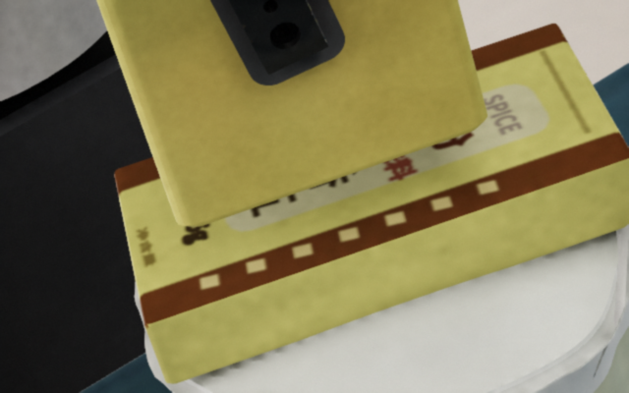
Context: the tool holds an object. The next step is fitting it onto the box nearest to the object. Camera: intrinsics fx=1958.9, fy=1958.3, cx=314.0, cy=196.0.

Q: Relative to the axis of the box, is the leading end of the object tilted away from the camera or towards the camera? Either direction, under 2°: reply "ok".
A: ok
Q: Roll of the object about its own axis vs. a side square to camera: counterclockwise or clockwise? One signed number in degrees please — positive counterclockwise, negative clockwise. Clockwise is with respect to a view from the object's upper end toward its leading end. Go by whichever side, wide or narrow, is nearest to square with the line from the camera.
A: 2
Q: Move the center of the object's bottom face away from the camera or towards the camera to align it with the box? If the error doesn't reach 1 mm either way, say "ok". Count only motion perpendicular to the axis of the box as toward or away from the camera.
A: towards
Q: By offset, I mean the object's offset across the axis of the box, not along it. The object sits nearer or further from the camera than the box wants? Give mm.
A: Further, 6.8 mm.
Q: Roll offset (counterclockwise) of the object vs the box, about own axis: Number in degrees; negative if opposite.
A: 1
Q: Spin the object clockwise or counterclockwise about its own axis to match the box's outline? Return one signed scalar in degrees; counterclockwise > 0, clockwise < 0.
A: -1
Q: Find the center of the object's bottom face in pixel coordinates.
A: (304, 97)
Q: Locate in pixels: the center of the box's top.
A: (360, 164)
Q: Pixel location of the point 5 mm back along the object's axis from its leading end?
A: (299, 81)
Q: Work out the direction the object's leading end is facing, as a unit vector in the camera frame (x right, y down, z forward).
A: [0.25, 0.74, 0.63]
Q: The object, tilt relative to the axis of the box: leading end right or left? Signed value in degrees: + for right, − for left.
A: 0
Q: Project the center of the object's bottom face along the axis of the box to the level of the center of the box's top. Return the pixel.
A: (324, 158)
